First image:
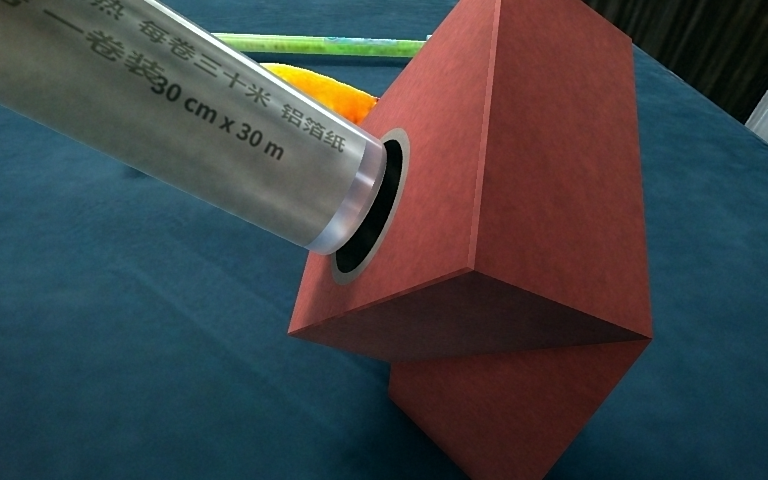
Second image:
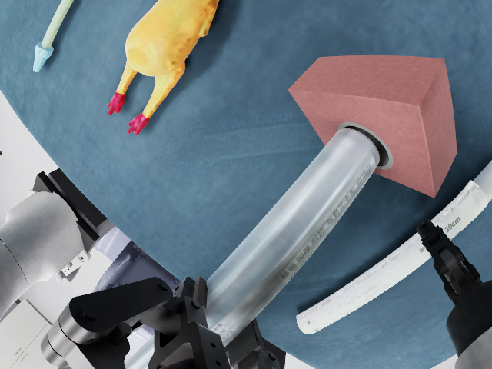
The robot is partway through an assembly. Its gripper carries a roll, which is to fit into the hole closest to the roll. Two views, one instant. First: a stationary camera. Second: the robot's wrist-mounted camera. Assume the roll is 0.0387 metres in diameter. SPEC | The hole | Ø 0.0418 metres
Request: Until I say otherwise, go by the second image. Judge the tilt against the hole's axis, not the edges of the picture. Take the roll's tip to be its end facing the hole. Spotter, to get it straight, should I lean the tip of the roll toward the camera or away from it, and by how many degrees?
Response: Toward the camera, 7°

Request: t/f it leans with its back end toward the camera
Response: true

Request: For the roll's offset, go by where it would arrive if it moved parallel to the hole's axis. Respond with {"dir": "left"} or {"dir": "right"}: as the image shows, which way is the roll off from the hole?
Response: {"dir": "left"}

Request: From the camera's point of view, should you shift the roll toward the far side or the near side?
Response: The near side

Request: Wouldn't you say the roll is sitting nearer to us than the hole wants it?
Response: No

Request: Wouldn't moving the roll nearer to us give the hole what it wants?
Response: Yes
